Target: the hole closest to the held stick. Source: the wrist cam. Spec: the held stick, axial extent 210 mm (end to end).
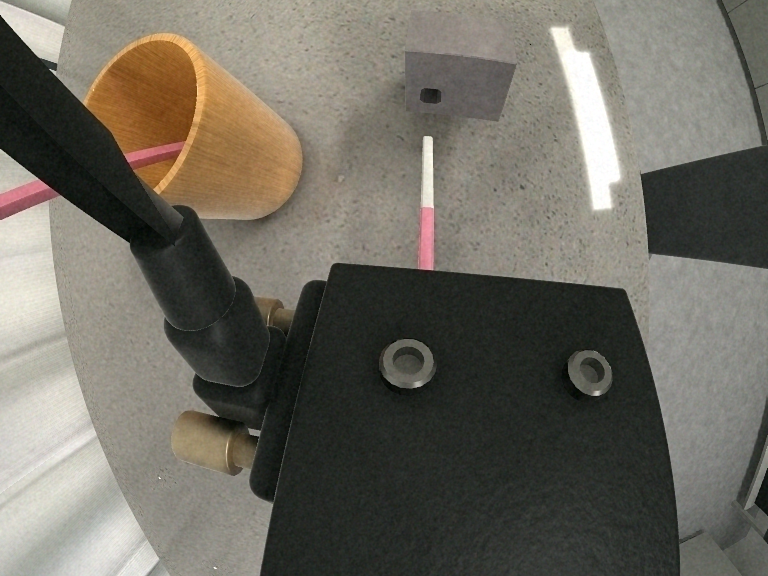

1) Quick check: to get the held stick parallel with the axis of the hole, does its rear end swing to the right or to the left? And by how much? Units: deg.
Left, 4°
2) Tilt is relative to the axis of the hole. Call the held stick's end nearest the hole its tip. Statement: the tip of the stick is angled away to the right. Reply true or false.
false
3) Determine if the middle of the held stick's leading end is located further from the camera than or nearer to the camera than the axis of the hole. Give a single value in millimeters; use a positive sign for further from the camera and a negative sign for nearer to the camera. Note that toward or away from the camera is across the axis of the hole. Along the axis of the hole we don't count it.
+6
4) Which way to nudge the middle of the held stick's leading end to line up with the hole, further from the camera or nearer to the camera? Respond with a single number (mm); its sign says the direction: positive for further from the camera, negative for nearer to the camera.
-6
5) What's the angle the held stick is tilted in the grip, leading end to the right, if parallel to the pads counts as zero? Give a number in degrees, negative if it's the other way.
-2
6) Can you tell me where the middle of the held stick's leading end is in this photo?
x=427, y=137
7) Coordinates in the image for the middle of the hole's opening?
x=430, y=96
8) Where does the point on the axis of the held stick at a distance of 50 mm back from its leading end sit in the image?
x=426, y=230
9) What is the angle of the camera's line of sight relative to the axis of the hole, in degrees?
45°
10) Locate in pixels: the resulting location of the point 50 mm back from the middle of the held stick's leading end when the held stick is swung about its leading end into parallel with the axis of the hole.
x=419, y=229
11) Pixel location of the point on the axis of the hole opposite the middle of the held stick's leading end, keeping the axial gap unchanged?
x=427, y=130
